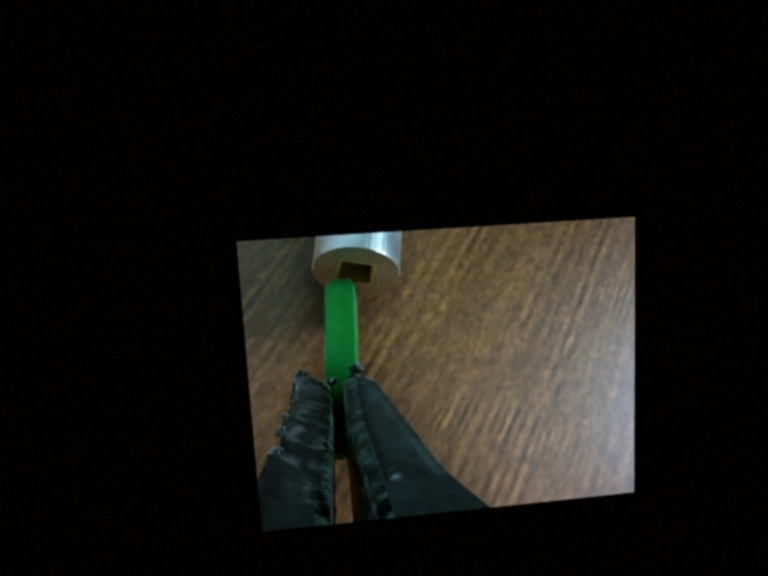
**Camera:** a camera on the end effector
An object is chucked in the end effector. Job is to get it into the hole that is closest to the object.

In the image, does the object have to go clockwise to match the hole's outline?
Yes.

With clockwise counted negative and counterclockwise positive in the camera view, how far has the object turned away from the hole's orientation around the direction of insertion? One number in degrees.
+14°

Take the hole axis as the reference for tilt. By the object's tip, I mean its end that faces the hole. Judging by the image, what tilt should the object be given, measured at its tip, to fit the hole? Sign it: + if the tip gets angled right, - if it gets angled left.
6°

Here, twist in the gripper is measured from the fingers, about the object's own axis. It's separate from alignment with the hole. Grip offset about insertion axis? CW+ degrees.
-8°

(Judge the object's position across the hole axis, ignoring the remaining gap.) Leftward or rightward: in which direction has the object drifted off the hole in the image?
Leftward

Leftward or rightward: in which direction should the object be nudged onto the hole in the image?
Rightward
